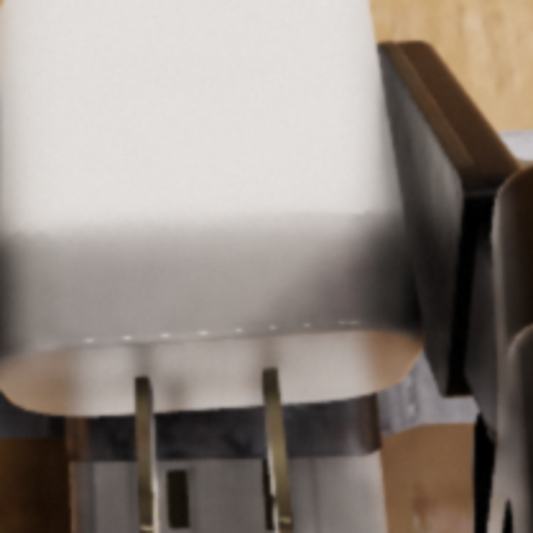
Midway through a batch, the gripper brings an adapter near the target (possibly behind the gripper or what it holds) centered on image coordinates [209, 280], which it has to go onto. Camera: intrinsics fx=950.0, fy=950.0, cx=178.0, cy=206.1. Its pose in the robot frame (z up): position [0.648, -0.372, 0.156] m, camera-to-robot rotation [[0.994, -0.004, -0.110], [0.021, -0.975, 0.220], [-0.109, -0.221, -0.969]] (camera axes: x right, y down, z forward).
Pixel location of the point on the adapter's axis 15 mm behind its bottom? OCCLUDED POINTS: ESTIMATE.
(193, 188)

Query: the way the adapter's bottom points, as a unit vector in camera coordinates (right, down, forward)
[0.05, 0.42, 0.91]

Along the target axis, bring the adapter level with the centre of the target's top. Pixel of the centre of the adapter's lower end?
(206, 258)

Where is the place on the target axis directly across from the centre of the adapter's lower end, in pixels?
(202, 265)

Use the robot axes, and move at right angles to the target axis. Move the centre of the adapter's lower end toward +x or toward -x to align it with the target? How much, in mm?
0 mm

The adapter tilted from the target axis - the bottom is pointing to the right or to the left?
Left

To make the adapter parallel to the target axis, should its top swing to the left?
Yes

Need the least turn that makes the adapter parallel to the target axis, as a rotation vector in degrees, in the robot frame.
[12, -3, 0]

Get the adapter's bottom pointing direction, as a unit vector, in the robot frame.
[-0.05, -0.21, -0.98]

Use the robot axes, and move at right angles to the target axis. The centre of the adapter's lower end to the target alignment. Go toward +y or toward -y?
-y

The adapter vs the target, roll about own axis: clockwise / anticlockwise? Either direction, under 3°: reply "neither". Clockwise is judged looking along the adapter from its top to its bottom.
neither

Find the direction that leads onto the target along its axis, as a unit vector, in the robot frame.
[0.00, 0.00, -1.00]

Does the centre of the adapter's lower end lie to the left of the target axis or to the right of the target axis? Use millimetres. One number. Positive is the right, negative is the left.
0

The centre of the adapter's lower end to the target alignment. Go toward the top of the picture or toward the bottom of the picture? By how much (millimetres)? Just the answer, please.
Down, 3 mm

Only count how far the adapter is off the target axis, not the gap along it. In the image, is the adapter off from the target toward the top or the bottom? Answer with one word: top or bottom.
top

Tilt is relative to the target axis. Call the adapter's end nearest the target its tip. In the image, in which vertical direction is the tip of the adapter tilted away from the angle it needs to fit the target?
Down
